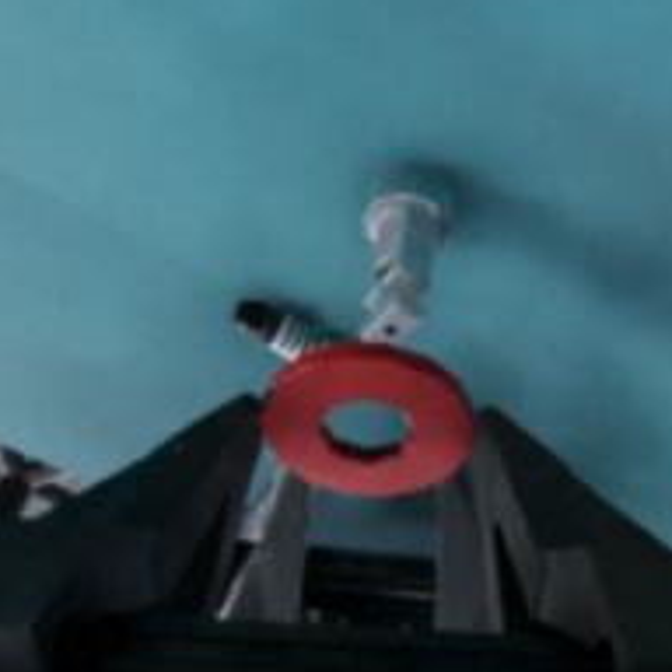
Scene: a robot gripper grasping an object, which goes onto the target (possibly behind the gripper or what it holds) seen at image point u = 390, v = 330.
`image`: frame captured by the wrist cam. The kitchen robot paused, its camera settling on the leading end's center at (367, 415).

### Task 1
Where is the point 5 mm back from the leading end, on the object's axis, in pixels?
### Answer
(366, 434)
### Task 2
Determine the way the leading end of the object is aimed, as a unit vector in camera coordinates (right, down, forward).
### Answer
[0.07, -0.76, 0.64]
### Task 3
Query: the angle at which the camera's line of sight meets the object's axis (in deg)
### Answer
49.3 degrees
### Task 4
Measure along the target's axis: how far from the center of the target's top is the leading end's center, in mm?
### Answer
25.1 mm
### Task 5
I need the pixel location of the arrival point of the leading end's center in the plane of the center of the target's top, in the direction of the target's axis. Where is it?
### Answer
(380, 336)
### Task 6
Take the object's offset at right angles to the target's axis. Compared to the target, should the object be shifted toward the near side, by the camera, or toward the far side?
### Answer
Toward the near side, 2.2 mm.
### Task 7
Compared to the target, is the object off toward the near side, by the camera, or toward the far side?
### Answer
Toward the far side, 2.2 mm.
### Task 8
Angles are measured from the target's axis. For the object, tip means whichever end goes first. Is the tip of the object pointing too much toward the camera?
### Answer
Yes
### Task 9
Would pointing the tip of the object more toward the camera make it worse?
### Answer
Yes
